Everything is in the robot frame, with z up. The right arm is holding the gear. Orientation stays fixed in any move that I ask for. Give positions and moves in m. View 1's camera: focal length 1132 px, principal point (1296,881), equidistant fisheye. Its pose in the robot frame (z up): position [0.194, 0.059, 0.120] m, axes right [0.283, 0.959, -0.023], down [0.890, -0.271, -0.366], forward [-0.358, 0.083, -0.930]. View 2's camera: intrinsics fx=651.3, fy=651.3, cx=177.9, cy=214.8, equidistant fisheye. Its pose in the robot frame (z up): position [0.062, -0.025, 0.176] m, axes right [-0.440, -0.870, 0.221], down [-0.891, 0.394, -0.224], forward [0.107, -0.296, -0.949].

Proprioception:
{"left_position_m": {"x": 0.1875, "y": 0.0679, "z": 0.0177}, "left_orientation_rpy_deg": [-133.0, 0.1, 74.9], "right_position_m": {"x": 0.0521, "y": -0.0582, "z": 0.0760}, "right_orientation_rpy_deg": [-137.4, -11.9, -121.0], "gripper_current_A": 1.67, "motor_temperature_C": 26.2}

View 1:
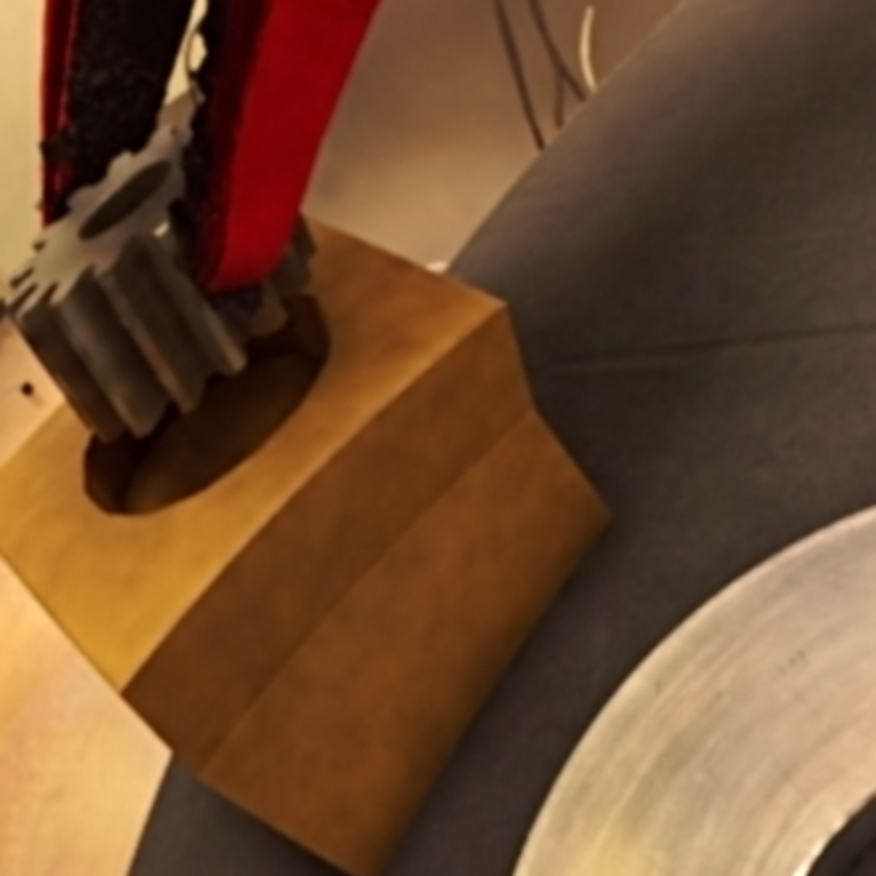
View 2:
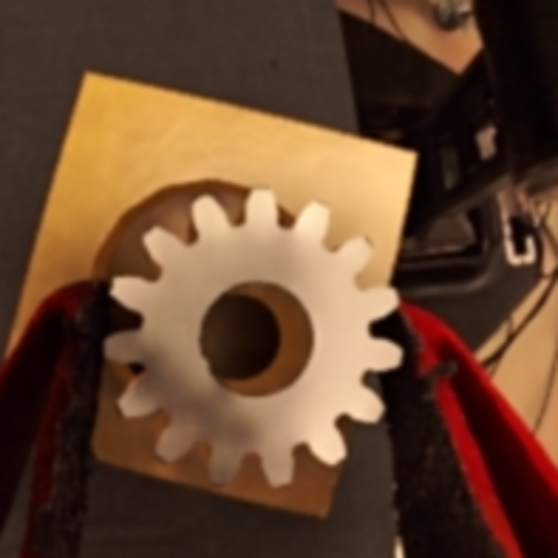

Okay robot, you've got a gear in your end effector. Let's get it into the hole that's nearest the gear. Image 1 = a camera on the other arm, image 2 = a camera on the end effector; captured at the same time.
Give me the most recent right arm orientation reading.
[-137.4, -11.9, -121.0]

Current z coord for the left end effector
0.0177
